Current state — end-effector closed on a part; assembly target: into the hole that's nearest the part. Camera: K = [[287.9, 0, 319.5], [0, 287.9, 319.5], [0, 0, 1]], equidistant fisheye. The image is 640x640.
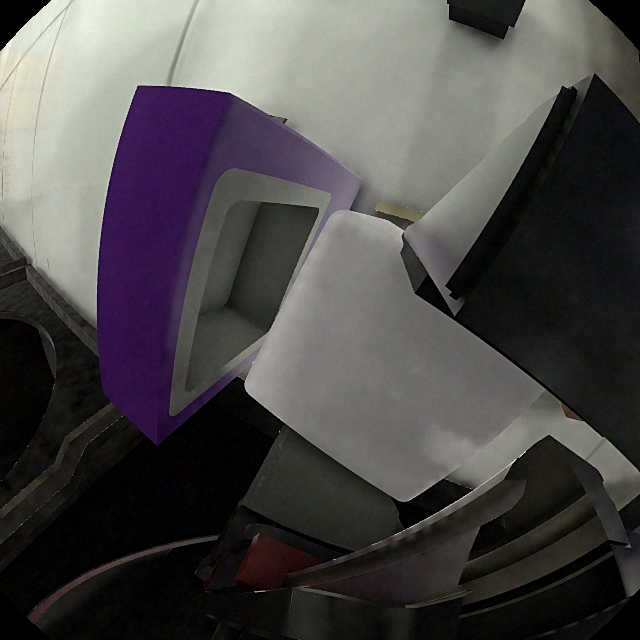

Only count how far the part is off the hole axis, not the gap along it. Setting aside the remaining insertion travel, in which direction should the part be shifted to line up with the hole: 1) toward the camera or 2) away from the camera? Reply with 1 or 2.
1
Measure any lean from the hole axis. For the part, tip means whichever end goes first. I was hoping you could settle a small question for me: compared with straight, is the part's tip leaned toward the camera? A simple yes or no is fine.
No
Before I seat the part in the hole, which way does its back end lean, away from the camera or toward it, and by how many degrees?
Toward the camera, by 2 degrees.
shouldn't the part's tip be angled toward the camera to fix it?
yes
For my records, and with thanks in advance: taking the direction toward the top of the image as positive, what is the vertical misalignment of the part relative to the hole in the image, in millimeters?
+11.8 mm
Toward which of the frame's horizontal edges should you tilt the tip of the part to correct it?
Toward the bottom edge
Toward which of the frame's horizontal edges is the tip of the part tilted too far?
Toward the top edge
